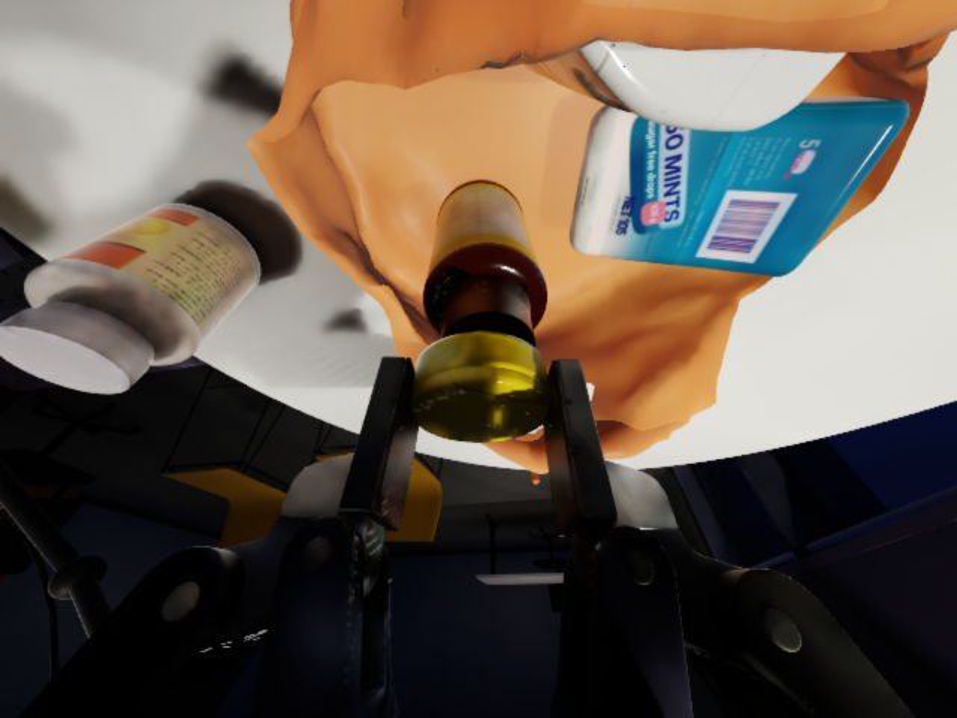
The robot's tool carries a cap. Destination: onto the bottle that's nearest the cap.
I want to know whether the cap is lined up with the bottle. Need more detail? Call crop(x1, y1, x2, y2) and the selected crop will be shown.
crop(390, 290, 580, 480)
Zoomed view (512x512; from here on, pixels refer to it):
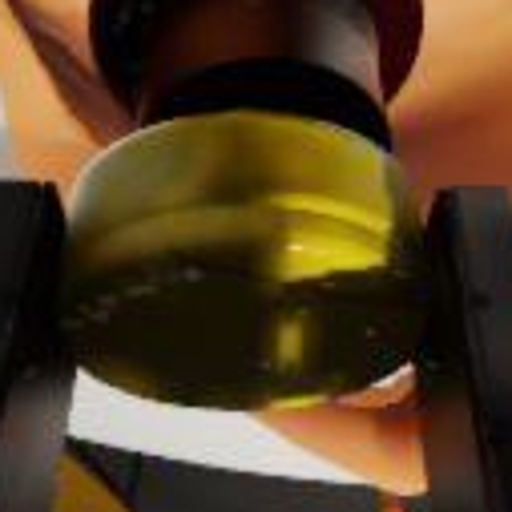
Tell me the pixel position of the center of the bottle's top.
(263, 160)
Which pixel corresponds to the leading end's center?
(242, 226)
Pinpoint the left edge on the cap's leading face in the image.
(71, 232)
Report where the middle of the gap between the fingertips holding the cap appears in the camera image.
(246, 230)
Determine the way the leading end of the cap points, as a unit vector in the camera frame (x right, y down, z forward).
[-0.01, -0.80, 0.60]
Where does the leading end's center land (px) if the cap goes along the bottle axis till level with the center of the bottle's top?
(240, 153)
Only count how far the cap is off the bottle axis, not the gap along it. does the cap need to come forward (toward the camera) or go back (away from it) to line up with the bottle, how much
back, 1.4 mm
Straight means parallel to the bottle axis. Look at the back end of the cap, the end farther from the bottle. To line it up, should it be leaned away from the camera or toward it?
Toward it
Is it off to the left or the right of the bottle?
left
